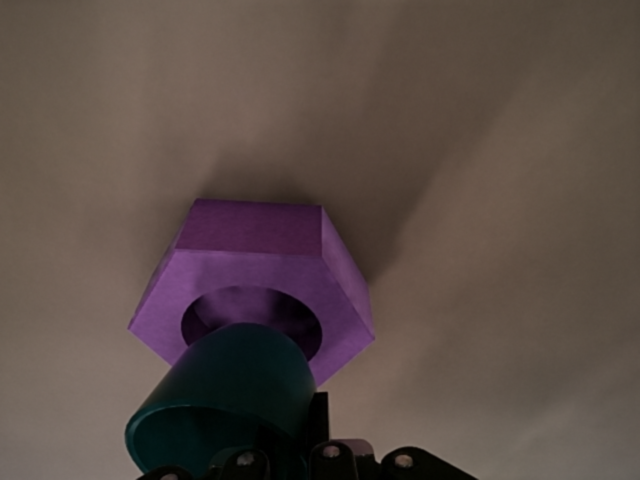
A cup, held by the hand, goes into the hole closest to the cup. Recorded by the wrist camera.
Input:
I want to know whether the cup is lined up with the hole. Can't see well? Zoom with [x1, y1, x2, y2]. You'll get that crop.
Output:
[90, 110, 370, 390]
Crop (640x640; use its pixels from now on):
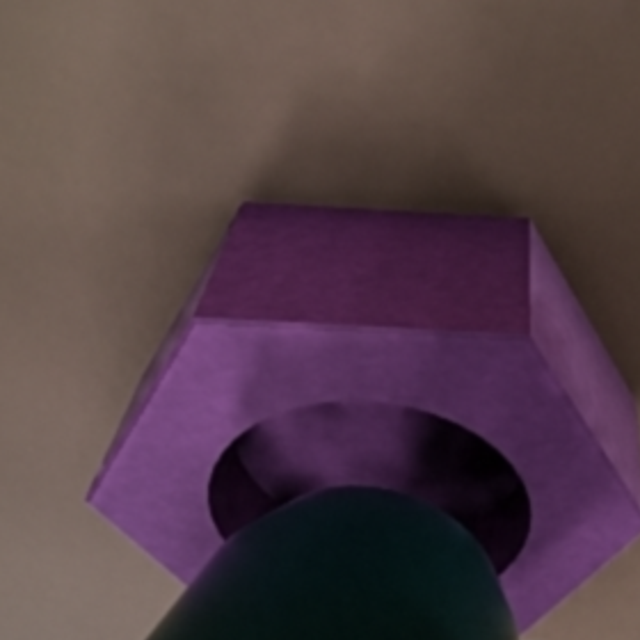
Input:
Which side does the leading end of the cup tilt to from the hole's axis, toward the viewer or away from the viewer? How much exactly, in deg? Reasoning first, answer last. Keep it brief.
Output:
If it were straight, the cup would be seen about 55° from end-on
It's seen about 51° from end-on
Its tail end leans 55 - 51 = 4° toward the viewer, so its leading end points away from the viewer
Answer: Away, 4°
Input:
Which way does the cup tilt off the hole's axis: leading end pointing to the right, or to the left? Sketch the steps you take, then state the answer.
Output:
Leading end at (379, 575)
10 mm back along its center line: (363, 619)
If it were straight, that would be at (372, 624)
The difference has a component of 9.4 px to the left
At about 5.77 px/mm, that's 9.4 / 5.77 = 1.6 mm
Its tail end leans asin(1.6 / 10) = 9° that way, so its leading end points to the right
Answer: Right
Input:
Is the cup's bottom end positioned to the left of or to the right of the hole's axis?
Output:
Right
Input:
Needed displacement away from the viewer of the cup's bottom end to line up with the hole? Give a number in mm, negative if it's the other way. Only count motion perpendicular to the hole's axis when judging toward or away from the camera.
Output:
-9.4
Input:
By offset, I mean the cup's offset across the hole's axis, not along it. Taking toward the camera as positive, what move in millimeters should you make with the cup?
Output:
9.4 mm
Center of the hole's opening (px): (371, 515)
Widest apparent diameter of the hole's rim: 323 px
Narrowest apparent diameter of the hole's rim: 206 px
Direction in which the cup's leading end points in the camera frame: [0.14, -0.52, 0.84]
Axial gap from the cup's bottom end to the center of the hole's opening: 5.8 mm
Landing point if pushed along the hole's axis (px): (383, 549)
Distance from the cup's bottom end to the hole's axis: 9.9 mm
